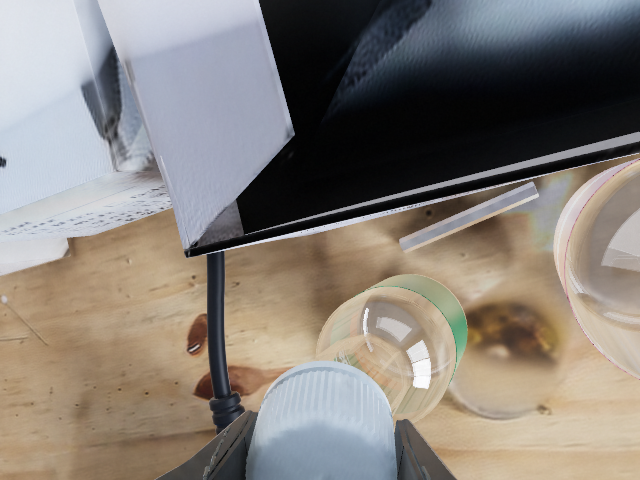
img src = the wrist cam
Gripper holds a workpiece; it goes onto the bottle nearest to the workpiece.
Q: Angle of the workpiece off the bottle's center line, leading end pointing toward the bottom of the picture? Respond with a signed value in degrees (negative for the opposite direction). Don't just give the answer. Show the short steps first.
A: Leading end at (325, 421)
20 mm back along its center line: (320, 473)
If it were straight, that would be at (295, 454)
The difference has a component of 17.7 px toward the bottom of the picture
At about 4.68 px/mm, that's 17.7 / 4.68 = 3.8 mm
Its tail end leans asin(3.8 / 20) = 11° that way, so its leading end points toward the top of the picture
Final answer: -11
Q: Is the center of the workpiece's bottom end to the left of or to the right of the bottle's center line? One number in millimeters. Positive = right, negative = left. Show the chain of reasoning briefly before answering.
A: Leading end at (325, 421), bottle at (345, 398)
Gap along the axis ≈ 16.6 mm
Pushed straight on, it lands at (345, 399)
Its miss has a component of 0.4 px left
Scale that way ≈ 3.66 px/mm
Offset = 0.4 / 3.66 = 0.1 mm
Final answer: -0.1
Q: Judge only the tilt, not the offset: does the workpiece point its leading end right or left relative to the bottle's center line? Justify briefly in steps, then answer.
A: Leading end at (325, 421)
20 mm back along its center line: (320, 473)
If it were straight, that would be at (295, 454)
The difference has a component of 23.9 px right
At about 4.58 px/mm, that's 23.9 / 4.58 = 5.2 mm
Its tail end leans asin(5.2 / 20) = 15° that way, so its leading end points left
Final answer: left
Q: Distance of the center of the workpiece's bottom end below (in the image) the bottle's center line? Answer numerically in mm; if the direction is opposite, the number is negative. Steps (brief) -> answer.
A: Leading end at (325, 421), bottle at (345, 398)
Gap along the axis ≈ 16.6 mm
Pushed straight on, it lands at (345, 399)
Its miss has a component of 1.6 px toward the bottom of the picture
Scale that way ≈ 3.71 px/mm
Offset = 1.6 / 3.71 = 0.4 mm
Final answer: 0.4
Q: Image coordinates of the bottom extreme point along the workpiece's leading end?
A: (326, 478)
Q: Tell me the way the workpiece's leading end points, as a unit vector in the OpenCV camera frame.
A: [0.06, -0.26, 0.96]
